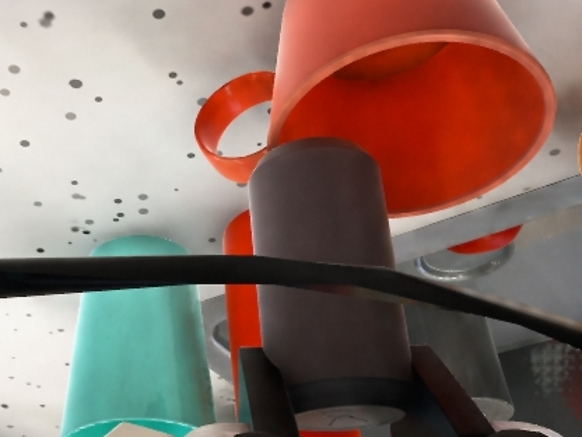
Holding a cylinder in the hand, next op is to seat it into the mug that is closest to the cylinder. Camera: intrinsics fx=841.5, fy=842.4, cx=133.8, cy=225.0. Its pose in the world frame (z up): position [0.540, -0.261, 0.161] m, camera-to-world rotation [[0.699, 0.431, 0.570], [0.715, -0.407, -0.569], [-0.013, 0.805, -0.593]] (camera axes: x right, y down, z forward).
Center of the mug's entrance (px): (406, 138)
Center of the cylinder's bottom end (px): (310, 164)
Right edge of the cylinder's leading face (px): (370, 153)
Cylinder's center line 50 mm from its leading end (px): (340, 396)
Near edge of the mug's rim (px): (395, 45)
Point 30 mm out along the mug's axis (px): (435, 257)
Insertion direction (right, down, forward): [0.01, -0.81, 0.59]
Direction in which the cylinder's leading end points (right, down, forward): [-0.02, -0.90, 0.43]
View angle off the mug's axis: 50°
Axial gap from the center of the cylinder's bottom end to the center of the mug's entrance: 3 mm
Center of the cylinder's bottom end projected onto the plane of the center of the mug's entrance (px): (309, 154)

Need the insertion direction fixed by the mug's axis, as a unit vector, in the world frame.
[0.00, 0.00, -1.00]

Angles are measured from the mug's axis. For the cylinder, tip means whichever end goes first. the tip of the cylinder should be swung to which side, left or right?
left

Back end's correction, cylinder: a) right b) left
a

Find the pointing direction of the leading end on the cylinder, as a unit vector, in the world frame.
[-0.16, 0.11, -0.98]

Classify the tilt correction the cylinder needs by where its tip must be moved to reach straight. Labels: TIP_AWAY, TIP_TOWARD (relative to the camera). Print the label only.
TIP_AWAY

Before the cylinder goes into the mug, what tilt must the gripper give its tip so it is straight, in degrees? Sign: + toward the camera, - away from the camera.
-11°

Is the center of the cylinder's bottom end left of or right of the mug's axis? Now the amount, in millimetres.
Left, 20 mm

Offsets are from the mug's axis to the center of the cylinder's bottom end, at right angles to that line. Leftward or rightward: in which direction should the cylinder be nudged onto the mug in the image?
Rightward

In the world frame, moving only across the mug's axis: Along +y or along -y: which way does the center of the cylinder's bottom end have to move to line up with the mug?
+y
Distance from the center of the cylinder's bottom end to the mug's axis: 20 mm
